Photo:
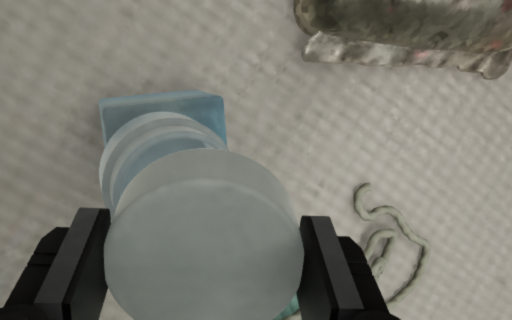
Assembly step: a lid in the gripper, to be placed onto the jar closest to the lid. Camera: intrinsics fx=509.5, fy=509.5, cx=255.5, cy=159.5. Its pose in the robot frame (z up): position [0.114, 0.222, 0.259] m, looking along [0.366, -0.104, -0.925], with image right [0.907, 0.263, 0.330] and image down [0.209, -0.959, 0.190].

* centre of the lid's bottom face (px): [206, 228]
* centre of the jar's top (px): [181, 196]
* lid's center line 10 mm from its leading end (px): [205, 249]
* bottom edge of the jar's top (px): [183, 259]
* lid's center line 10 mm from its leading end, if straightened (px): [216, 240]
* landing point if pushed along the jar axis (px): [183, 196]
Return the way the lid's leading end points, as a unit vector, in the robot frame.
[0.19, 0.31, -0.93]
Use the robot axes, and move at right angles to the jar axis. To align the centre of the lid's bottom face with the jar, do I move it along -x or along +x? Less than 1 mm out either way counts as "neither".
neither
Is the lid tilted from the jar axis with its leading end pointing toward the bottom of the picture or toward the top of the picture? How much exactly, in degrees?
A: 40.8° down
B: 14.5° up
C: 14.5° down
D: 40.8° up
B
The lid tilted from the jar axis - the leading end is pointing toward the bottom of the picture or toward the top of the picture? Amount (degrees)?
14.5° up
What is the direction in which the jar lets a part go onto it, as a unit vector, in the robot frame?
[0.00, 0.00, -1.00]
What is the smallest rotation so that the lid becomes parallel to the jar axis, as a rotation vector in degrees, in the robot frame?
[-18, 11, 0]
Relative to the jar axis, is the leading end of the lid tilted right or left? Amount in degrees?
15.4° right
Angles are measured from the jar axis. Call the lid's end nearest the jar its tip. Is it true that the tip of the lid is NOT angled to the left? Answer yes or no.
yes
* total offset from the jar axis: 0.7 mm
